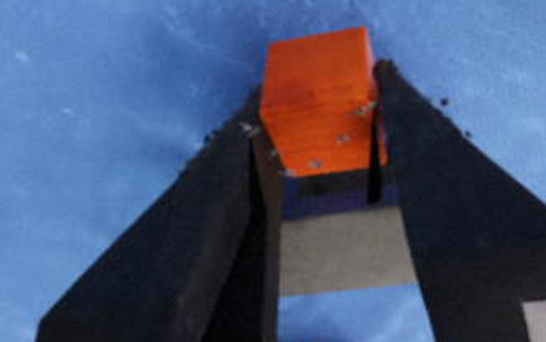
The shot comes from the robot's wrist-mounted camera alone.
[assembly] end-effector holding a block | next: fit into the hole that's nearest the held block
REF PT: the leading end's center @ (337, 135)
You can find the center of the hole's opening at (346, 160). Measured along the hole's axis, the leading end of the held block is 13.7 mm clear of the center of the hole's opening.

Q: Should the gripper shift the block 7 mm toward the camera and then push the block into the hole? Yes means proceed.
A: No. That move goes the wrong way. Tilt the block's tail end 12.4 deg away from the camera, pivoting on its leading end. Move the block 7 mm away from the camera. Then guide it straight in.
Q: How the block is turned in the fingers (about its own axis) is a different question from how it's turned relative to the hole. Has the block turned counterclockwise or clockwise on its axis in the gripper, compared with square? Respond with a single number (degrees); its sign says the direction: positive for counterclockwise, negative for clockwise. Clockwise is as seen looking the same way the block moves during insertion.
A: -3.0
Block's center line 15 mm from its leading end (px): (323, 95)
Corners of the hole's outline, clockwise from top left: (304, 139), (392, 125), (394, 184), (295, 198)
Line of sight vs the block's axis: 43.4 deg
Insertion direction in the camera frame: [0.26, 0.82, 0.51]
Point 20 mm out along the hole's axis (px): (328, 101)
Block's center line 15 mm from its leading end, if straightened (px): (323, 87)
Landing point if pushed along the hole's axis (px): (349, 175)
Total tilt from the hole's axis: 12.6 deg
